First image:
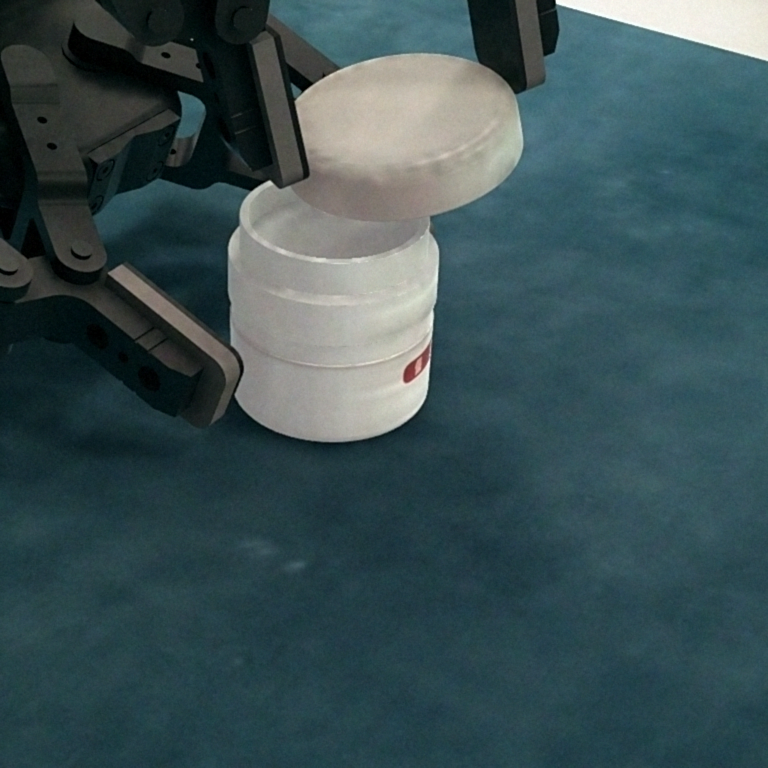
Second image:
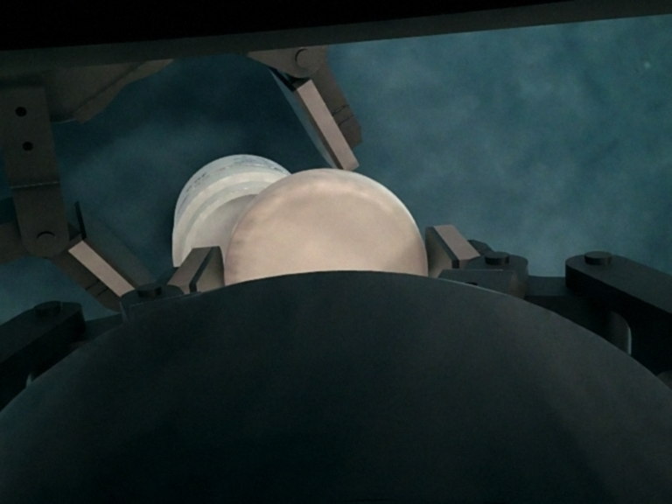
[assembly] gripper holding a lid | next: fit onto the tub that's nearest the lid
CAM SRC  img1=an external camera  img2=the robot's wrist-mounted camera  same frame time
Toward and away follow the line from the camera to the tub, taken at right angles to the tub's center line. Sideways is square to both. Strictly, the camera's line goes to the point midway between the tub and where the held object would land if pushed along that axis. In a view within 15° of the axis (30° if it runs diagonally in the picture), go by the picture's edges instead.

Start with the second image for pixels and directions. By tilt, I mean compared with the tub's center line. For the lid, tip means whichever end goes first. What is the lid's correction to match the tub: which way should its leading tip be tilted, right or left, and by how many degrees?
Left, 10 degrees
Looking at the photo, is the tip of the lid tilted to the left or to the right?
To the right.
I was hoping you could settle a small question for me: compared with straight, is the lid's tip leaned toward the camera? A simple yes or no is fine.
No
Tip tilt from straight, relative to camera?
5° away from the camera.
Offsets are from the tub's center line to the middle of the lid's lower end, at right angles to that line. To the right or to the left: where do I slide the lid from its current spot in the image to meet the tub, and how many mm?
To the left, 16.1 mm
